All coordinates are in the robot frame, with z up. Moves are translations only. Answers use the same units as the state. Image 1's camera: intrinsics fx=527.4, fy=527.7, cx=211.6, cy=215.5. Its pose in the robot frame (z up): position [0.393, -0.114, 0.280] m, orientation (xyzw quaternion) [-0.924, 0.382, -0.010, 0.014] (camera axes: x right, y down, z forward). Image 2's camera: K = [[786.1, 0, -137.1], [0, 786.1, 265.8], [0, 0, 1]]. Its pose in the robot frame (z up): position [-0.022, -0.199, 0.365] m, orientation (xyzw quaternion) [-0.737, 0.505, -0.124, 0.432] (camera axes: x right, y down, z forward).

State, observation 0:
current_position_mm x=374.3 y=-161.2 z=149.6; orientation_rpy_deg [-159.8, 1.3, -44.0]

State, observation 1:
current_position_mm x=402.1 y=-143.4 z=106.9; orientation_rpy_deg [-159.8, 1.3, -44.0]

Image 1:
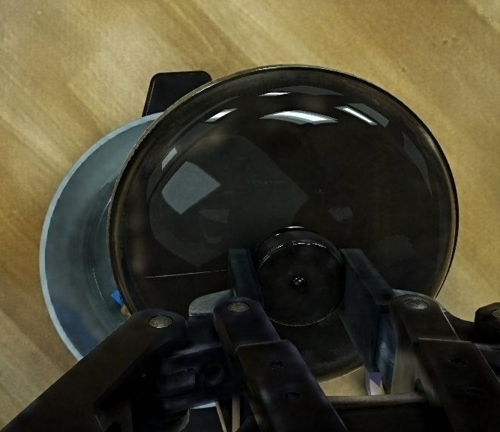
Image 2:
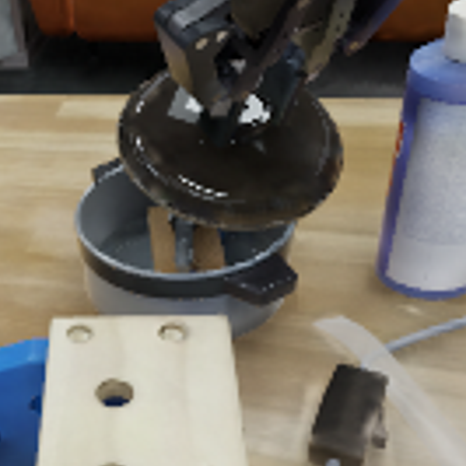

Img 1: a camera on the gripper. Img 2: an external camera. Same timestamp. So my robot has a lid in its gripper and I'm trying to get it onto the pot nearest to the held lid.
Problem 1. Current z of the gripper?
106.9
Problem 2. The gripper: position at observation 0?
x=374.3 y=-161.2 z=149.6
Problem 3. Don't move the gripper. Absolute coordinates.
x=402.1 y=-143.4 z=106.9
